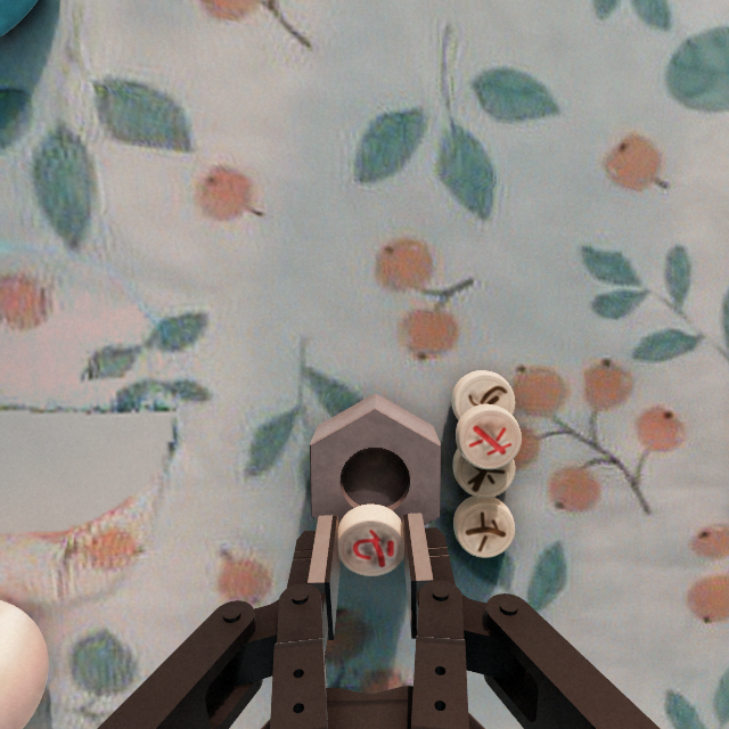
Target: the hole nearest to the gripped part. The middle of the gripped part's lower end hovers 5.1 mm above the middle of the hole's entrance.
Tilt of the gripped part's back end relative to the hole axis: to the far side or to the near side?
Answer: far side

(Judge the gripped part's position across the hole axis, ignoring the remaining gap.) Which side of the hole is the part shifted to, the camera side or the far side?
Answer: The far side, 17.5 mm.

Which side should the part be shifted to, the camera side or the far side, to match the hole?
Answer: The camera side, 17.5 mm.
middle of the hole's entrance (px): [375, 481]
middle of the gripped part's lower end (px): [371, 531]
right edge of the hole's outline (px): [410, 482]
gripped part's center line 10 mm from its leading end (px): [371, 549]
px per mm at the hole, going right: 2.7
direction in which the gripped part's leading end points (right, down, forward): [0.01, -0.34, 0.94]
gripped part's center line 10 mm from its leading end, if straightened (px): [370, 543]
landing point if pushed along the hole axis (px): [371, 525]
